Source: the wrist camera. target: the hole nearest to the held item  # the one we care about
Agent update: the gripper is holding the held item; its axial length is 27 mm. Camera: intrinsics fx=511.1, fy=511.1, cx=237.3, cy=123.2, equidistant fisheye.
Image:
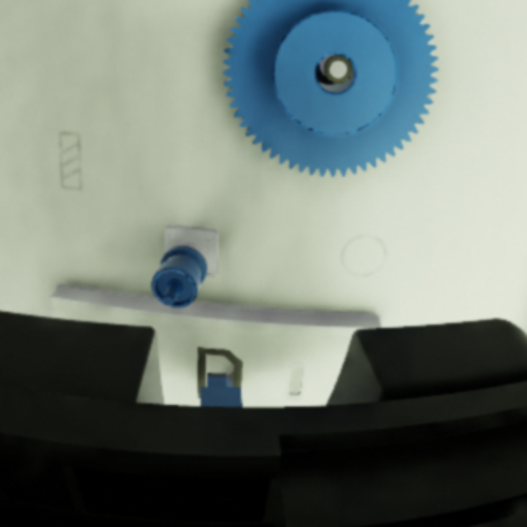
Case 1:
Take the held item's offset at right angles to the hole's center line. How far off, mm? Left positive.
-1 mm
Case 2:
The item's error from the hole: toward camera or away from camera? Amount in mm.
Toward camera, 3 mm.
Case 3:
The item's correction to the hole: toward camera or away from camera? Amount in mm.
Away from camera, 3 mm.
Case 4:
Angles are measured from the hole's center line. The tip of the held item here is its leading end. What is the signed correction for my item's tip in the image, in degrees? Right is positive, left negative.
8°
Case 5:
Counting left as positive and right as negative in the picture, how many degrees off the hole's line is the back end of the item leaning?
-8°
